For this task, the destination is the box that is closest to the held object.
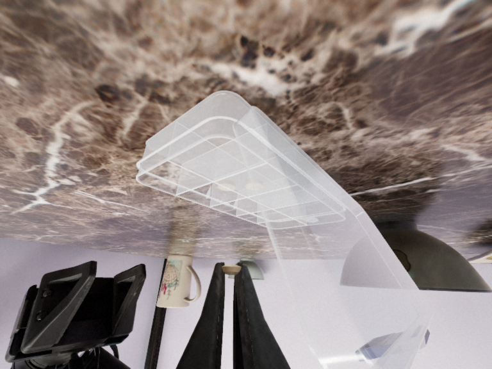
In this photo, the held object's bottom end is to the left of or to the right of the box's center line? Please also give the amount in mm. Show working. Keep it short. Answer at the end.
Leading end at (231, 264), box at (240, 208)
Gap along the axis ≈ 33.5 mm
Pushed straight in, it lands at (235, 208)
Its miss has a component of 5.8 px left
Scale that way ≈ 1.56 px/mm
Offset = 5.8 / 1.56 = 3.7 mm
=> 3.7 mm left
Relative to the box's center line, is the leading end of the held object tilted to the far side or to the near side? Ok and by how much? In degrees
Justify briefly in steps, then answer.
If it were straight, the held object would be seen about 87° from end-on
It's seen about 87° from end-on
Its tail end leans 87 - 87 = 0°
=> 0°
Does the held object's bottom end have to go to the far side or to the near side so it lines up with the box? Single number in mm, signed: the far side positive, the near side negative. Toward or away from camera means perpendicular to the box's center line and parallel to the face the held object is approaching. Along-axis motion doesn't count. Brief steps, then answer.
Leading end at (231, 264), box at (240, 208)
Gap along the axis ≈ 33.5 mm
Pushed straight in, it lands at (235, 208)
Its miss has a component of 1.1 px to the far side
Scale that way ≈ 0.47 px/mm
Offset = 1.1 / 0.47 = 2.3 mm
=> -2.3
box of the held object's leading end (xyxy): [221, 263, 241, 264]
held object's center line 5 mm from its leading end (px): (231, 273)
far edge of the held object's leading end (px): (231, 264)
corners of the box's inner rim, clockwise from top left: (210, 207), (247, 197), (271, 209), (236, 216)
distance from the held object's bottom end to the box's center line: 4.4 mm
